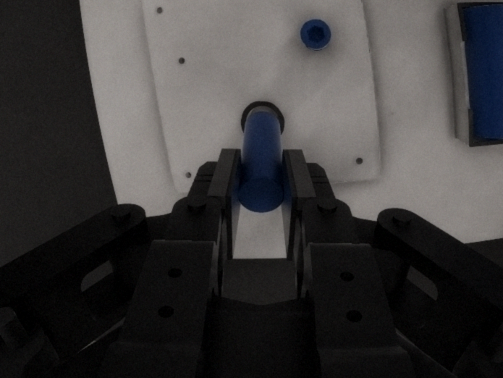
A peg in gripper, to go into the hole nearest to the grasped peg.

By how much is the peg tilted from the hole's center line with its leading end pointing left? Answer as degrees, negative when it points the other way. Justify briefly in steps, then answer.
Leading end at [262, 126]
30 mm back along its center line: [261, 162]
If it were straight, that would be at [248, 140]
The difference has a component of 13.2 px right
At about 2.58 px/mm, that's 13.2 / 2.58 = 5.1 mm
Its tail end leans asin(5.1 / 30) = 10° that way, so its leading end points left
Answer: +10
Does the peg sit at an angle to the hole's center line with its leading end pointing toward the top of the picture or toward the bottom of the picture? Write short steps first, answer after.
Leading end at [262, 126]
30 mm back along its center line: [261, 162]
If it were straight, that would be at [248, 140]
The difference has a component of 22.7 px toward the bottom of the picture
At about 2.55 px/mm, that's 22.7 / 2.55 = 8.9 mm
Its tail end leans asin(8.9 / 30) = 17° that way, so its leading end points toward the top of the picture
Answer: Up
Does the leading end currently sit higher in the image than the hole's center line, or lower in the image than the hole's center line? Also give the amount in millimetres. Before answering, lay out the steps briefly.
Leading end at [262, 126], hole at [262, 123]
Gap along the axis ≈ 12.5 mm
Pushed straight in, it lands at [266, 122]
Its miss has a component of 1.0 px toward the top of the picture
Scale that way ≈ 2.0 px/mm
Offset = 1.0 / 2.0 = 0.5 mm
Answer: Higher, 0.5 mm
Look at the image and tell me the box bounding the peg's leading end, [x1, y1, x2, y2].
[244, 110, 280, 142]
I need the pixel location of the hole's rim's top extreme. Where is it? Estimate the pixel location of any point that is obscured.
[262, 105]
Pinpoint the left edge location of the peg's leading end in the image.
[244, 127]
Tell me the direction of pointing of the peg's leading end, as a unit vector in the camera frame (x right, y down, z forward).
[0.09, -0.54, 0.84]
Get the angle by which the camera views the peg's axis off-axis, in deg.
27°
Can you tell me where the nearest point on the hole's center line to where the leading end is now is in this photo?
[257, 127]
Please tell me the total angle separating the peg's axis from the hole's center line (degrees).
20°
